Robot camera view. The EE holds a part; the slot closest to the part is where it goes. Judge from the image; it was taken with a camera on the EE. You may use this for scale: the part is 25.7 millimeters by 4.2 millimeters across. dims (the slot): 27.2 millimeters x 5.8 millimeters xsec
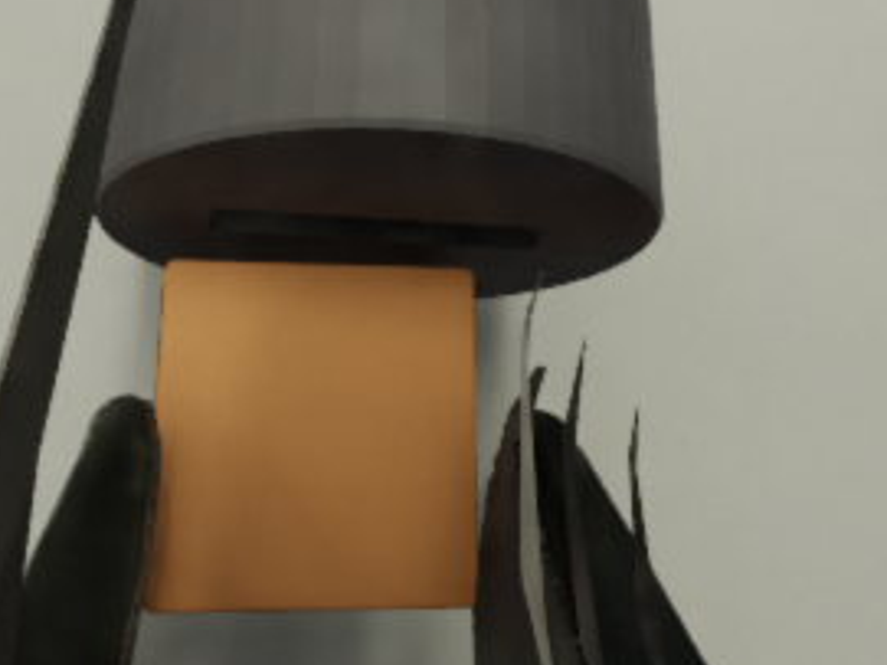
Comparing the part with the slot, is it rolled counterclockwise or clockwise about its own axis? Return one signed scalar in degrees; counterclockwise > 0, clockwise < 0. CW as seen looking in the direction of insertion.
-3

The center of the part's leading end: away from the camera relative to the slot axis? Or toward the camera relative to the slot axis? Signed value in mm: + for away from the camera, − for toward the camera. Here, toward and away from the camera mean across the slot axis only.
5

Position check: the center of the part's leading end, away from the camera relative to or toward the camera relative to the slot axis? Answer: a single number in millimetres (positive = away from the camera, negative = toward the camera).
5

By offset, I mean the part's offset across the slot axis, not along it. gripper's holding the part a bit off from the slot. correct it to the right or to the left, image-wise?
to the right

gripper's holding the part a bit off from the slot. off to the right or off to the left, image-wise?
to the left

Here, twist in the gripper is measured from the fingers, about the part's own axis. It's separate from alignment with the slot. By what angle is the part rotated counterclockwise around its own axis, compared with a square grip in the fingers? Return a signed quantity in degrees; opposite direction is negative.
-2

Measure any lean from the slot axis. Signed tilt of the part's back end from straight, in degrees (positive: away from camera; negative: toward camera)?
+6°

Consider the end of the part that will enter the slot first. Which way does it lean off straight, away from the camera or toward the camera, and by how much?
Toward the camera, 6°

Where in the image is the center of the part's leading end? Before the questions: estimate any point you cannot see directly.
(319,267)

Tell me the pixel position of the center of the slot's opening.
(378,229)

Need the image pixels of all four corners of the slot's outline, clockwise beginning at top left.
(211,208), (549,229), (533,249), (209,230)

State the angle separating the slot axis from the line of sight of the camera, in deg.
73°

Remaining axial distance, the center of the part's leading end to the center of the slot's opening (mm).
2 mm

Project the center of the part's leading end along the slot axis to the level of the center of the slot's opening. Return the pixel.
(320,246)

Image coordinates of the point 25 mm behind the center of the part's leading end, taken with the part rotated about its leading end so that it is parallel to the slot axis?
(302,599)
